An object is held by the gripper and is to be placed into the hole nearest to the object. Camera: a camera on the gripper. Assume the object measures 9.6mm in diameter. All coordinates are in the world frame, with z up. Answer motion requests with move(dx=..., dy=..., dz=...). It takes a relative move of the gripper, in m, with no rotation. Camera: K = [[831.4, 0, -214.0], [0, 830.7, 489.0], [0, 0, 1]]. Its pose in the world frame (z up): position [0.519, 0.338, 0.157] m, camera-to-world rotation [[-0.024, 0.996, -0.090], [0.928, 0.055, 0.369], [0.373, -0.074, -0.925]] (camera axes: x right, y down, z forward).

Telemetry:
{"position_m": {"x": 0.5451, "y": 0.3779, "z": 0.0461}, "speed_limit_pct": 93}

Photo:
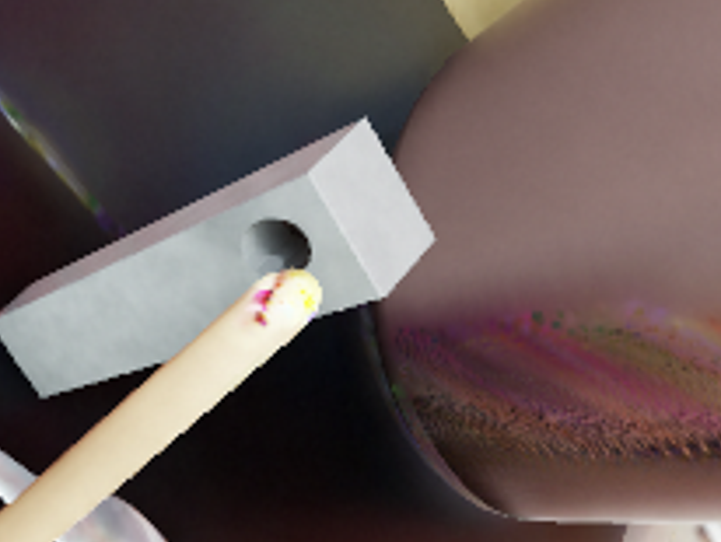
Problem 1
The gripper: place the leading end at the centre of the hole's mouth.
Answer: move(dx=-0.0064, dy=-0.0008, dz=-0.0042)
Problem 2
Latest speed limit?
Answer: 93%
